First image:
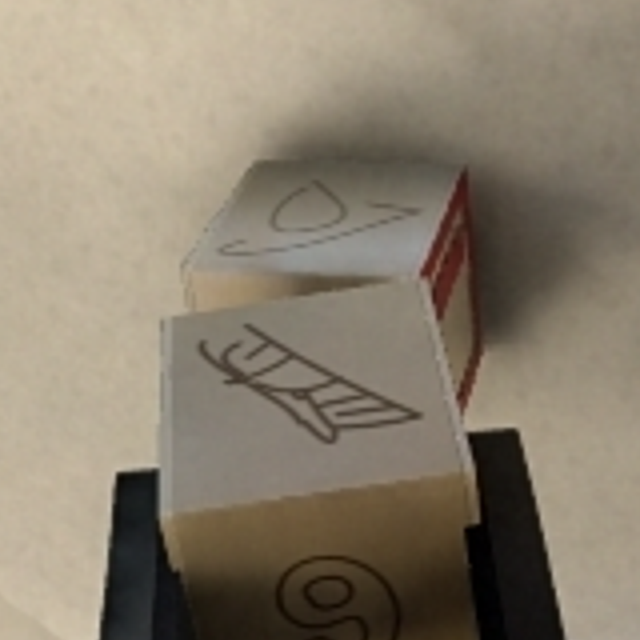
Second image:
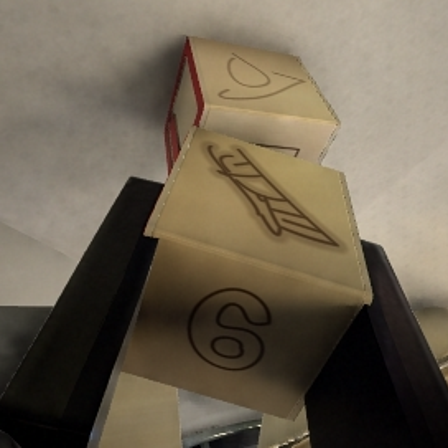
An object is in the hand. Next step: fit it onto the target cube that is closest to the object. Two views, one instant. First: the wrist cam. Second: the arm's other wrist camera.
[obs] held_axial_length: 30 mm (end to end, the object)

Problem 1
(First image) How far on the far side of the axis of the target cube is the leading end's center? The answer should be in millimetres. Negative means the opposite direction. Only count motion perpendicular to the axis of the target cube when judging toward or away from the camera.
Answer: -4.1
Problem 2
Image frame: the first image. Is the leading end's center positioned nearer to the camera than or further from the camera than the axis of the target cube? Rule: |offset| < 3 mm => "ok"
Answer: Nearer
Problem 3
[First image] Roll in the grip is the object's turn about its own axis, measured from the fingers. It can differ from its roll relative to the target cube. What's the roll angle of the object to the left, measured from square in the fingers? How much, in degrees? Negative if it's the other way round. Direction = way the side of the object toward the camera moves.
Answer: 1
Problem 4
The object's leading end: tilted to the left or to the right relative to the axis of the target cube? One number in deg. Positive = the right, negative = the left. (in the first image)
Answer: -21
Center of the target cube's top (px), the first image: (310, 378)
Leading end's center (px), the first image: (311, 396)
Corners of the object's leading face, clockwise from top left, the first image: (161, 314), (426, 274), (449, 472), (205, 508)
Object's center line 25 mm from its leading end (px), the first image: (331, 567)
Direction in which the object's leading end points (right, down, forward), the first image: [-0.05, -0.45, 0.89]
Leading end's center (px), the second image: (245, 207)
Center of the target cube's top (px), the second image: (253, 170)
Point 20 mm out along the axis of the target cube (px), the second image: (279, 248)
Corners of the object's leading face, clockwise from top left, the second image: (192, 123), (343, 170), (289, 278), (160, 239)
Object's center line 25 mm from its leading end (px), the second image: (231, 310)
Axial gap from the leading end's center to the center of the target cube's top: 7.8 mm
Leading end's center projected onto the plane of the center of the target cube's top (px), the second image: (237, 180)
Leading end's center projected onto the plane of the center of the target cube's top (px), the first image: (329, 357)
